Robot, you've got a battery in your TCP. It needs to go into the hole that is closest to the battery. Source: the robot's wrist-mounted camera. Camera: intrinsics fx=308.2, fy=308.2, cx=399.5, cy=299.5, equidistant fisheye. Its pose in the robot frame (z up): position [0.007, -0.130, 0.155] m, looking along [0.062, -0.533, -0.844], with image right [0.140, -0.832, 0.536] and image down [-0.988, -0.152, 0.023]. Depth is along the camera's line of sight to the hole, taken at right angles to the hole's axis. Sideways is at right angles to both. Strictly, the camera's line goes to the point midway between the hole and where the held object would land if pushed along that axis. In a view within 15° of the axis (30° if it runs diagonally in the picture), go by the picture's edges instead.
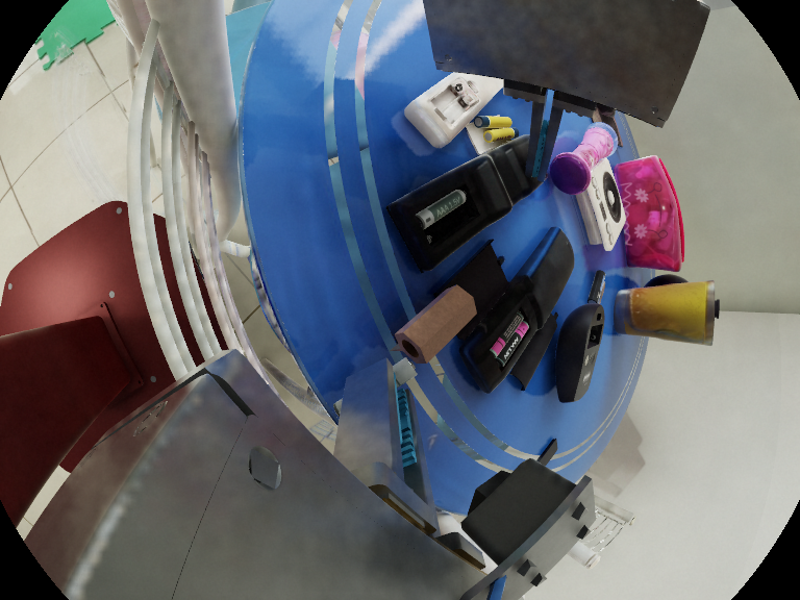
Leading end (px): [413, 364]
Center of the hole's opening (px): [410, 348]
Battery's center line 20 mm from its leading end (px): [379, 387]
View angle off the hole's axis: 69 degrees
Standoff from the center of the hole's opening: 6 mm
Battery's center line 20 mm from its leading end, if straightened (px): [384, 391]
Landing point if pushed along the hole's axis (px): [421, 356]
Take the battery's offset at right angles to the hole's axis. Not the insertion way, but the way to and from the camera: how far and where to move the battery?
4 mm farther from the camera
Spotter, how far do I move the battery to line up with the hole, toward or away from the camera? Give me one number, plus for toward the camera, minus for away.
-4 mm
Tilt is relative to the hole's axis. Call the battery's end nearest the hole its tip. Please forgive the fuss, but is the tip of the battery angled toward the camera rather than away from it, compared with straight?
Yes
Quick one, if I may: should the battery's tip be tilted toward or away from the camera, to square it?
Away
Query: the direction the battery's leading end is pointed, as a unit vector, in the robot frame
[0.66, -0.66, 0.36]
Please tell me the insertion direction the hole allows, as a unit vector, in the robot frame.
[0.69, -0.73, 0.00]
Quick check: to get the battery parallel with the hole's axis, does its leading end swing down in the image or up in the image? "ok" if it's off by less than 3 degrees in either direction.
Up
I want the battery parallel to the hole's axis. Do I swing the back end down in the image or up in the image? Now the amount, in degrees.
9 degrees down
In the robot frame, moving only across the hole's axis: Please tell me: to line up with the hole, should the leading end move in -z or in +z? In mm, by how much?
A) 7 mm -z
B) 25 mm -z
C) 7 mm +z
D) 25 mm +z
A
